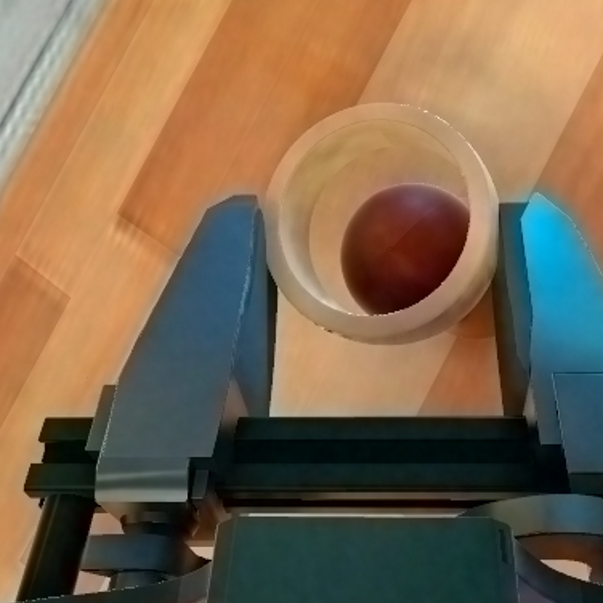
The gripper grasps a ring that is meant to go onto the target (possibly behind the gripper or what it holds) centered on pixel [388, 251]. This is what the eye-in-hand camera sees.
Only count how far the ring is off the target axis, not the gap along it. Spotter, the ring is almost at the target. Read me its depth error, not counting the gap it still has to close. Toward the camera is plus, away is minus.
+1 mm
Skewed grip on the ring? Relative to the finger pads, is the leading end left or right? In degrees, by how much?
Right, 12.8°
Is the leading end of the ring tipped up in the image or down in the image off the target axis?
Down
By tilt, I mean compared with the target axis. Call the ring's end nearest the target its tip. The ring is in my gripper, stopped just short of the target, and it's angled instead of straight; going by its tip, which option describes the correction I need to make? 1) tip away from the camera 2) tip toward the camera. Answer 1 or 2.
2
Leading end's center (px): (393, 231)
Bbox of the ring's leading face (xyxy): [291, 128, 503, 345]
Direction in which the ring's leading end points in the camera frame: [0.28, 0.35, 0.90]
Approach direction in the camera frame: [0.35, 0.23, 0.91]
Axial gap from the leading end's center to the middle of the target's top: 4 mm
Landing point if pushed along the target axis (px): (399, 233)
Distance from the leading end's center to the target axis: 4 mm
